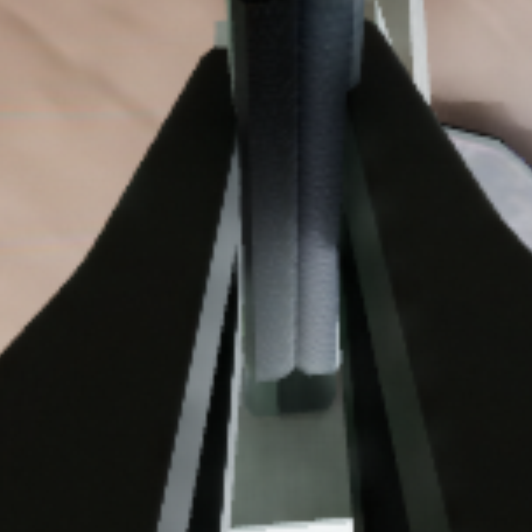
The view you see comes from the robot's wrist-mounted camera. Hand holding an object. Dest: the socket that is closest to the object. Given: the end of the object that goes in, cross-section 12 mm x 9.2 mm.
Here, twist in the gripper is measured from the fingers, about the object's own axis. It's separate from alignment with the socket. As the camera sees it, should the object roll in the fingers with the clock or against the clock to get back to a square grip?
with the clock
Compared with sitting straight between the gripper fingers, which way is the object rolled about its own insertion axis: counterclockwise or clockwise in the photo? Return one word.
counterclockwise
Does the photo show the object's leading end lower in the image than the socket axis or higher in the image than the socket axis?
lower
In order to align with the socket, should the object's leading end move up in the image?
yes
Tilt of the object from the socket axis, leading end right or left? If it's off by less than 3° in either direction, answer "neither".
left
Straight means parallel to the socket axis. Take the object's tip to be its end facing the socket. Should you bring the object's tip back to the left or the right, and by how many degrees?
The right, 12°
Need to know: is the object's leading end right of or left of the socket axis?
right
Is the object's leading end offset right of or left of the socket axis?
right
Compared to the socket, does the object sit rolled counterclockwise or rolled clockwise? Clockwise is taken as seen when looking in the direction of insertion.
counterclockwise
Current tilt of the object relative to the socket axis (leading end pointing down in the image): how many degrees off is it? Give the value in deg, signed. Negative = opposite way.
7
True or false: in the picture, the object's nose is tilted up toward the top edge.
False
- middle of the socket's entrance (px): (288, 346)
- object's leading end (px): (289, 312)
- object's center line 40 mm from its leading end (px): (291, 79)
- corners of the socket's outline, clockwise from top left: (243, 288), (330, 278), (337, 409), (244, 418)
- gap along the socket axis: 20 mm
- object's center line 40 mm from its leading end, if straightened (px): (181, 149)
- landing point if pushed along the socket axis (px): (327, 369)
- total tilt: 14°
